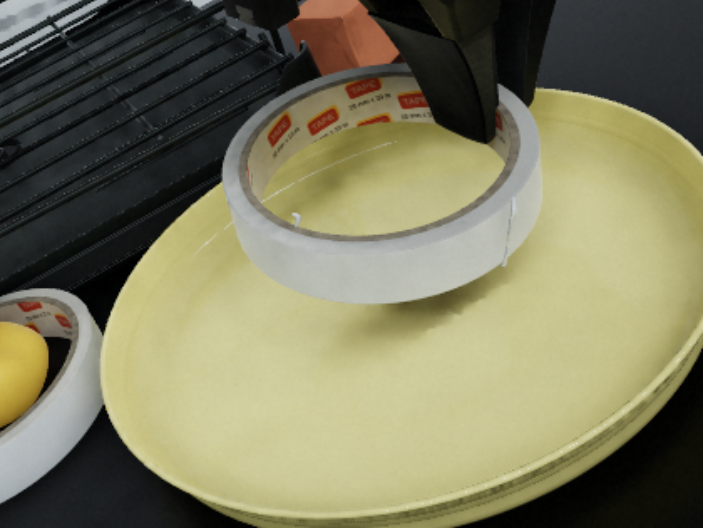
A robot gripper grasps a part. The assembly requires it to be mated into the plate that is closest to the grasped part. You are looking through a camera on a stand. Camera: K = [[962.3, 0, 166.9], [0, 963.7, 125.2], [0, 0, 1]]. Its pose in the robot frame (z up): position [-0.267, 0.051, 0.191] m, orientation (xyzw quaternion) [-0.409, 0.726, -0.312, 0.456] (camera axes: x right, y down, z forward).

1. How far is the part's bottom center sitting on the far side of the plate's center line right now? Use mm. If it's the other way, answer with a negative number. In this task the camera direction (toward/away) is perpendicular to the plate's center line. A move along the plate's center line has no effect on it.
12.6

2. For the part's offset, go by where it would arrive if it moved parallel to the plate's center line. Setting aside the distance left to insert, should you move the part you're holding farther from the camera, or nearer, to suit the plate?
Nearer

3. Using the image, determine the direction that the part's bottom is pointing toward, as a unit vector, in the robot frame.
[0.18, 0.11, -0.98]

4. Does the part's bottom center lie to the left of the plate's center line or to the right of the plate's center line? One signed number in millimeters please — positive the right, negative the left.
8.0

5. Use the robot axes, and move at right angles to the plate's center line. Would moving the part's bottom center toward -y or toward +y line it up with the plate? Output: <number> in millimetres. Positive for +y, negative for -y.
11.1

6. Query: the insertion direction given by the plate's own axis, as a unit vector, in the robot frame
[0.00, 0.00, -1.00]

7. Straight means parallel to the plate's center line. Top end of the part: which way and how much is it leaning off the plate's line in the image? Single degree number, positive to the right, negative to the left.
9°

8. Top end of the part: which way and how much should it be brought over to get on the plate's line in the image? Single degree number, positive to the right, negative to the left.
-9°

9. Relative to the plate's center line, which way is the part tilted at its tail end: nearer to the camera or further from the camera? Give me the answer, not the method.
Nearer

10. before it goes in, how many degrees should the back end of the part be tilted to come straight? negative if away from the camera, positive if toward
-8°

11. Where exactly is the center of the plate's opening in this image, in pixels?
(378, 254)

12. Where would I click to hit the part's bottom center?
(383, 196)

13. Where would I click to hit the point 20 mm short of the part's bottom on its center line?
(374, 144)

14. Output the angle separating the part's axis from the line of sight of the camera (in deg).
51°

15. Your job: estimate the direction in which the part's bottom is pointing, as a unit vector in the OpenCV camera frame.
[0.25, 0.80, 0.54]

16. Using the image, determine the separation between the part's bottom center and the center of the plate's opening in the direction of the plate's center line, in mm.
10.3 mm

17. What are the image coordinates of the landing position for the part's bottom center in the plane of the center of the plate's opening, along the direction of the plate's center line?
(394, 223)

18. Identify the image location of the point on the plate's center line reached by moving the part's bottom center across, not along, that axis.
(367, 227)
